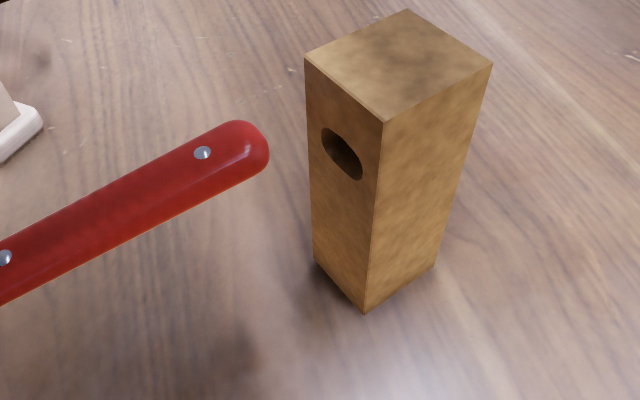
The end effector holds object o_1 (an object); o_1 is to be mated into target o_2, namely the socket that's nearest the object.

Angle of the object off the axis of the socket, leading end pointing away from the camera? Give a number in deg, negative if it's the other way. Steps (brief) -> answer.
If it were straight, the object would be seen about 71° from end-on
It's seen about 75° from end-on
Its tail end leans 75 - 71 = 4° away from the camera, so its leading end points toward the camera
Answer: -4

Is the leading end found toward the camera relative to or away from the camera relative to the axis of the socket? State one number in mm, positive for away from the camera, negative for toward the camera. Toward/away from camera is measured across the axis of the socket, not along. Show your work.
Leading end at x=262, y=137, socket at x=341, y=153
Gap along the axis ≈ 16.7 mm
Pushed straight in, it lands at x=314, y=111
Its miss has a component of 4.6 px away from the camera
Scale that way ≈ 1.58 px/mm
Offset = 4.6 / 1.58 = 2.9 mm
Answer: 2.9
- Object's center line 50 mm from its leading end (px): x=79, y=229
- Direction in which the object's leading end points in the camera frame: [0.83, -0.47, 0.30]
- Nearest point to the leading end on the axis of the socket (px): x=290, y=181
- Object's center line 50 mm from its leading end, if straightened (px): x=78, y=229
